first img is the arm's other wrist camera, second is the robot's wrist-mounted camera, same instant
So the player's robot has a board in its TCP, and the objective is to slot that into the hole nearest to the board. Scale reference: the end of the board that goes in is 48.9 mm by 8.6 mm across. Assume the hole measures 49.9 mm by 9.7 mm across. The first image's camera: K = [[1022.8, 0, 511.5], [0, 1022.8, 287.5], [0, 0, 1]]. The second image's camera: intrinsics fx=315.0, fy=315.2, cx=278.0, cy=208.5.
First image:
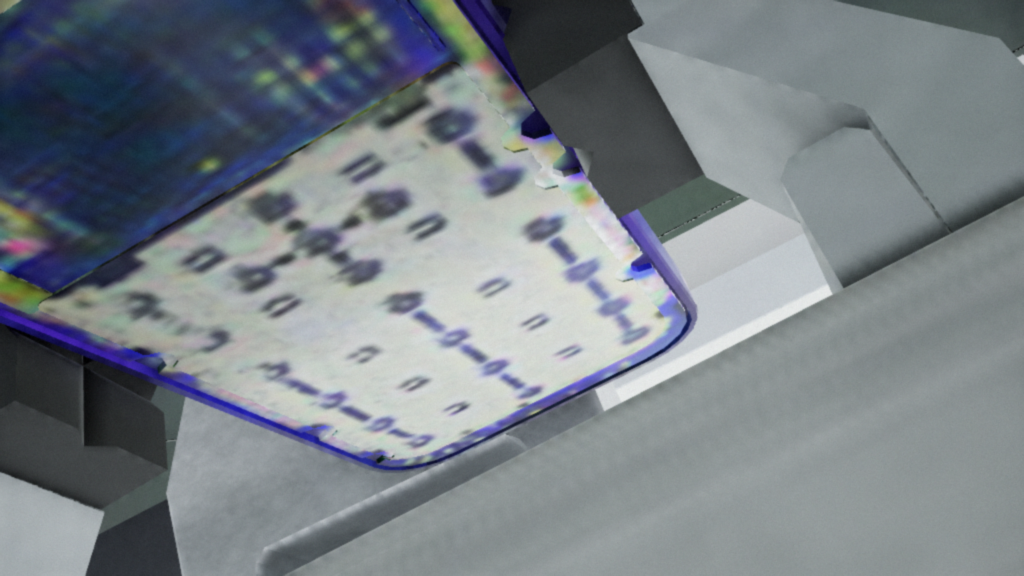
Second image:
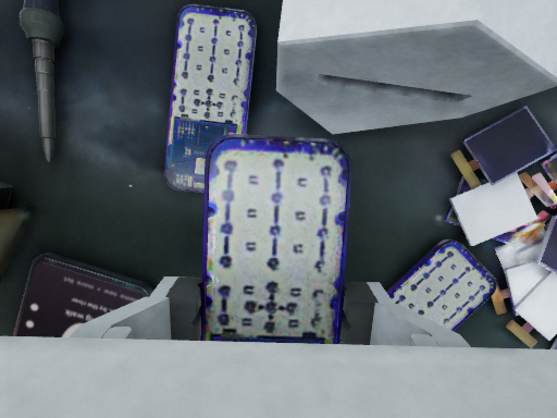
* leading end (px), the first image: (545, 386)
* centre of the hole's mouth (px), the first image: (390, 519)
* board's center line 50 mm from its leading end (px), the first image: (352, 243)
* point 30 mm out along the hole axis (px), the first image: (296, 479)
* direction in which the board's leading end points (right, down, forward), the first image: [0.40, 0.36, 0.84]
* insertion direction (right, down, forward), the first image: [0.32, 0.37, 0.87]
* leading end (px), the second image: (279, 137)
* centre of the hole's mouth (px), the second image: (391, 89)
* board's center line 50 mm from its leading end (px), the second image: (273, 280)
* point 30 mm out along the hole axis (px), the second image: (376, 179)
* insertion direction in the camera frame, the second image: [0.13, -0.99, -0.09]
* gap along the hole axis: 20 mm
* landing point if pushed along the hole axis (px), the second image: (287, 75)
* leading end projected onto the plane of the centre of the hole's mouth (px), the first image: (583, 424)

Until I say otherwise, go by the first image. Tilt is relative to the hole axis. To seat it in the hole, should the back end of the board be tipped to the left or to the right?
right

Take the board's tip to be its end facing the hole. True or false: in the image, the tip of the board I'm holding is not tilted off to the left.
True

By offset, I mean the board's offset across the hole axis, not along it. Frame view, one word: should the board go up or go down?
down

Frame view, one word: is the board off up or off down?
up

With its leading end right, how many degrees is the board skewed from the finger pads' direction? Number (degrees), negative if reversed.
-1

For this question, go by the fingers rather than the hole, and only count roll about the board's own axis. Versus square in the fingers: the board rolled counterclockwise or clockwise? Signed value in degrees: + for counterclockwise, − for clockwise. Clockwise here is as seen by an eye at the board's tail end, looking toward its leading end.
-1

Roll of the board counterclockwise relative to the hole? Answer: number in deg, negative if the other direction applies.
-1

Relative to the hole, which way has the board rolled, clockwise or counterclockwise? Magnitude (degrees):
clockwise, 1°

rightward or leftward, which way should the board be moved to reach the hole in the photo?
leftward
